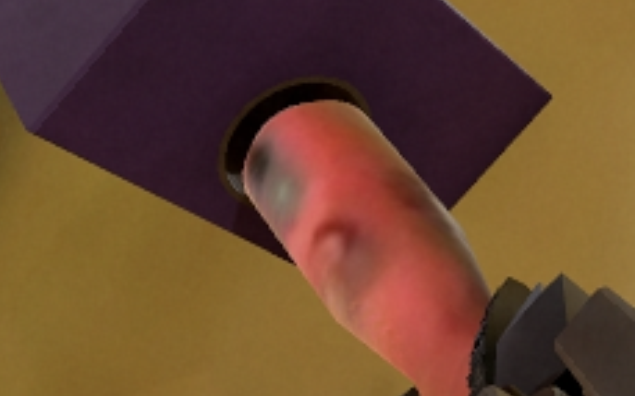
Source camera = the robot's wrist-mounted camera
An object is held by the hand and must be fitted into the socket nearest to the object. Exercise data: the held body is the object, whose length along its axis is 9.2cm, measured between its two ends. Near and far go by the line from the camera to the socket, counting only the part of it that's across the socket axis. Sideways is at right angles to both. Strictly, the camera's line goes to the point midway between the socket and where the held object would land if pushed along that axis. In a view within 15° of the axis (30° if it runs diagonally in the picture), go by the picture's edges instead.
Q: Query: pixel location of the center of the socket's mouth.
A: (297, 144)
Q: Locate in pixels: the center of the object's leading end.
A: (297, 141)
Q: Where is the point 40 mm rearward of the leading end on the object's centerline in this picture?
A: (426, 311)
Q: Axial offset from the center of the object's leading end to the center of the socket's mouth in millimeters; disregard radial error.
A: 3 mm
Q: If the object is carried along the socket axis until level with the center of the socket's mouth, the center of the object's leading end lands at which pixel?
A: (288, 130)
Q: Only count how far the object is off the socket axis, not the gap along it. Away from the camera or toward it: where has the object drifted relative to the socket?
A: Toward it
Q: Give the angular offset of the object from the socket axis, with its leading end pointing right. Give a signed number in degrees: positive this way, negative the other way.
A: 1.1
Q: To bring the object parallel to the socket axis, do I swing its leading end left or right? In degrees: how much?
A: left, 1.1°
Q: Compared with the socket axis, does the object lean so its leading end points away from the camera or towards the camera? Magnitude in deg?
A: towards, 0.5°
